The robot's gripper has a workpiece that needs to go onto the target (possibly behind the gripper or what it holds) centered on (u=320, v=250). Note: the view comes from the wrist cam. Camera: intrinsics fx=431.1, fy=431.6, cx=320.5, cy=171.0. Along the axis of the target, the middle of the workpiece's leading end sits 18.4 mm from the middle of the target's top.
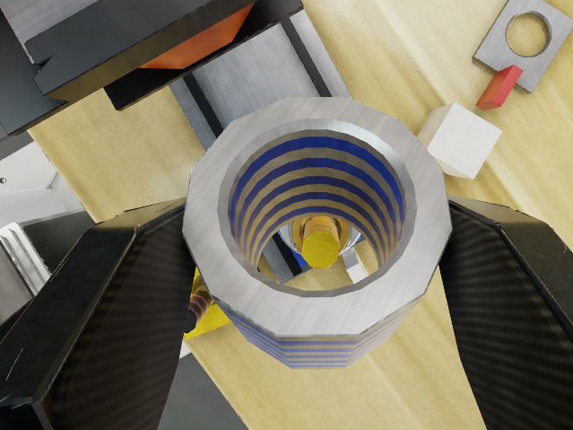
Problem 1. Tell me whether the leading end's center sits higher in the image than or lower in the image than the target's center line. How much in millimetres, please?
Lower, 1.9 mm

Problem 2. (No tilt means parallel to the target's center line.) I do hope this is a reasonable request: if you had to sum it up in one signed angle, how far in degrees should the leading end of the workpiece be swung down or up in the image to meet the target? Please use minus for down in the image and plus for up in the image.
+33.2°

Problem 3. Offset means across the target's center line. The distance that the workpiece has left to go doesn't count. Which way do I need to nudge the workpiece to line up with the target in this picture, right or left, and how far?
Right, 0.8 mm
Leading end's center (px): (317, 273)
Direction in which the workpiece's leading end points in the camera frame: [-0.01, 0.51, 0.86]
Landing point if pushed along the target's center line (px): (317, 256)
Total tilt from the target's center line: 33.2°
